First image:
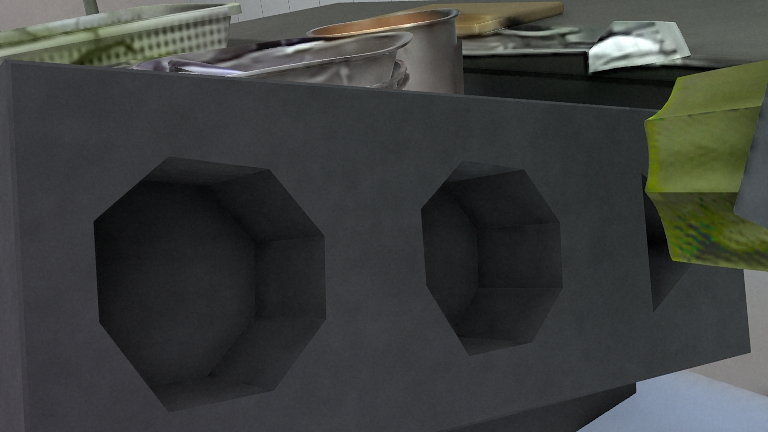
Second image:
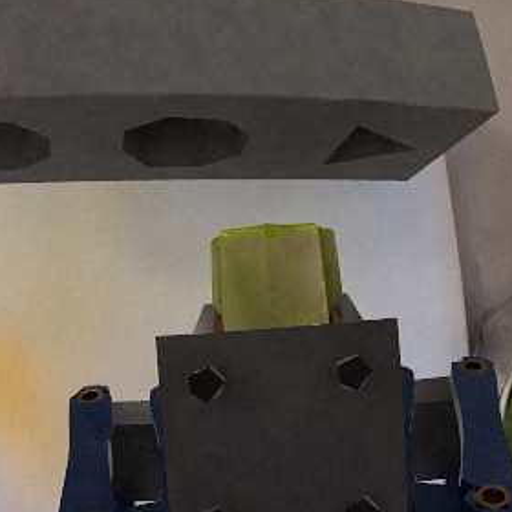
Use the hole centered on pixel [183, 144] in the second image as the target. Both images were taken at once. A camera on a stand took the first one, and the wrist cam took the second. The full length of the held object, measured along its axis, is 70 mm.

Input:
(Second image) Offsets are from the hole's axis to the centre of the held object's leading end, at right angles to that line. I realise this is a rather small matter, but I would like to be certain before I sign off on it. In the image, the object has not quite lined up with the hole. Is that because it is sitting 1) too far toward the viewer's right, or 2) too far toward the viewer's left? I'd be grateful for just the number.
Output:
1
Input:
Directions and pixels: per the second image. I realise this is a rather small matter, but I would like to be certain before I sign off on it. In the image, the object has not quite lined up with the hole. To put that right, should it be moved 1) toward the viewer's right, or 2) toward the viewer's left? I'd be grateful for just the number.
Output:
2
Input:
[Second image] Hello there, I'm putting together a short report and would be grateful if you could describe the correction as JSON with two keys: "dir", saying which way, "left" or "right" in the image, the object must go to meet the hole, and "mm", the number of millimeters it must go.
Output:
{"dir": "left", "mm": 25}
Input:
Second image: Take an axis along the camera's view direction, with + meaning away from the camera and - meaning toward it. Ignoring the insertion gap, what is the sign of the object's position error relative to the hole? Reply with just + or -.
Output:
-
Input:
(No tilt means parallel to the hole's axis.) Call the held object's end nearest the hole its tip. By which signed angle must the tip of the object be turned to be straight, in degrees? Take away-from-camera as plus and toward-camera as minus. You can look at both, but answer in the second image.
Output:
+5.2°
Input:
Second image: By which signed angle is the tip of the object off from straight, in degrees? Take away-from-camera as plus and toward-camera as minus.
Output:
-5.2°
